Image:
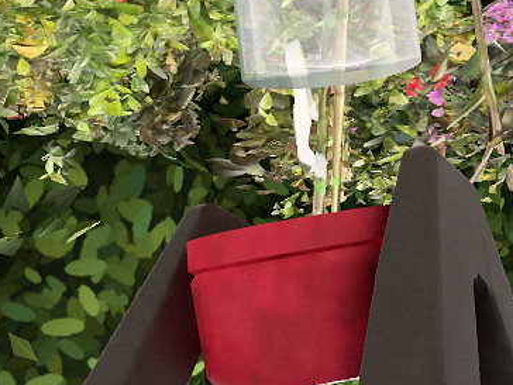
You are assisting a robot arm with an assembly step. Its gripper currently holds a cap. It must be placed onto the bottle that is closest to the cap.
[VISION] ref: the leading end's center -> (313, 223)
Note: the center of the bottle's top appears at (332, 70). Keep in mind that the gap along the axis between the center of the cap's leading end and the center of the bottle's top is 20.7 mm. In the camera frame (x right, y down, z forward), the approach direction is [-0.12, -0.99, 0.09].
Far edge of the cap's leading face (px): (316, 228)
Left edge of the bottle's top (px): (241, 81)
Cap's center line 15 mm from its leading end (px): (332, 342)
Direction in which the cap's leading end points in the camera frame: [-0.17, -0.98, 0.13]
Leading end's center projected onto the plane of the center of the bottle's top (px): (295, 62)
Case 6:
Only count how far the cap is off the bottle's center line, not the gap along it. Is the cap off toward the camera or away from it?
toward
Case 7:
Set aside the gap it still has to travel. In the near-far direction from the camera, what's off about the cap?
It's too near the camera.
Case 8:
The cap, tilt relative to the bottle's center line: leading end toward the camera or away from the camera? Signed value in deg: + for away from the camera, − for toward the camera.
+2
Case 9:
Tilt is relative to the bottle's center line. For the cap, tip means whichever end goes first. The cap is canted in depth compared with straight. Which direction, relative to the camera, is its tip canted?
Away from the camera
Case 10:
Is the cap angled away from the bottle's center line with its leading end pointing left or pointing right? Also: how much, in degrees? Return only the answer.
Left, 3°
